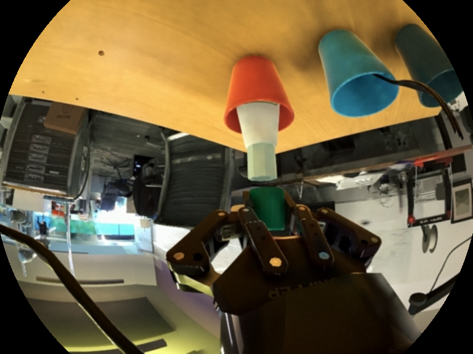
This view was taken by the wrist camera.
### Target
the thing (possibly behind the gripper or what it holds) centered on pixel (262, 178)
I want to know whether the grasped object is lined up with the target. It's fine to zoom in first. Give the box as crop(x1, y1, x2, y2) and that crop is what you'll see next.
crop(200, 140, 300, 240)
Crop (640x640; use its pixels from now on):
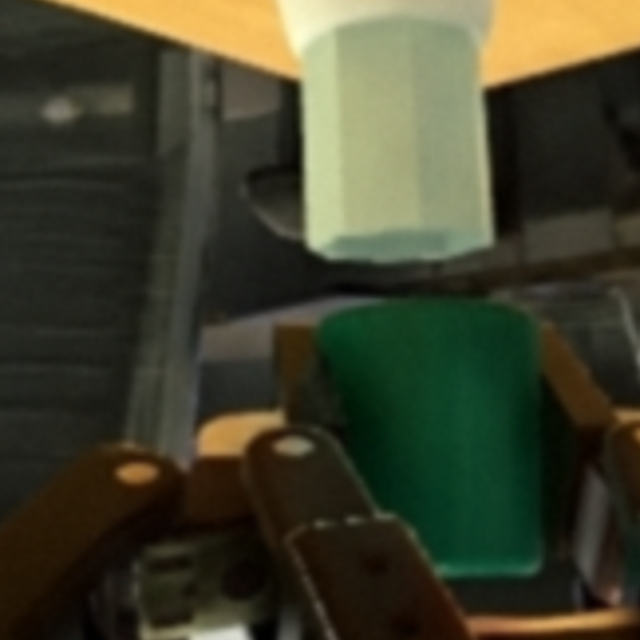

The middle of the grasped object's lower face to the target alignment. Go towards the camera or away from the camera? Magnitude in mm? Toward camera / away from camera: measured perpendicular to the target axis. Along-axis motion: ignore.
Unclear from this view: probably between 10 mm towards and 4 mm away. I'd look again from closer, or from another side.

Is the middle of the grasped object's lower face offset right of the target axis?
Yes

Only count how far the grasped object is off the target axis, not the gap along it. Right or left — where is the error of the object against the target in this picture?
Right

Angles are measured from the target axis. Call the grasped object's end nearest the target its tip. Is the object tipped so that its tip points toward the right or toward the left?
Its tip points toward the right.

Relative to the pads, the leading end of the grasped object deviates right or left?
Right

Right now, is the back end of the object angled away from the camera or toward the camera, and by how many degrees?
Toward the camera, 7 degrees

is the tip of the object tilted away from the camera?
yes

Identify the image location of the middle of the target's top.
(401, 246)

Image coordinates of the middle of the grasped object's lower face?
(427, 322)

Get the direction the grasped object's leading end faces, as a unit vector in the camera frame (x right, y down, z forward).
[0.03, -0.95, 0.31]

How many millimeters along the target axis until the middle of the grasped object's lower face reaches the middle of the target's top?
12 mm

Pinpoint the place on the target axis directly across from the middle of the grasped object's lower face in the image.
(404, 323)

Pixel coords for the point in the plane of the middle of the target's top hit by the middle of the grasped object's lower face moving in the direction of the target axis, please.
(424, 244)
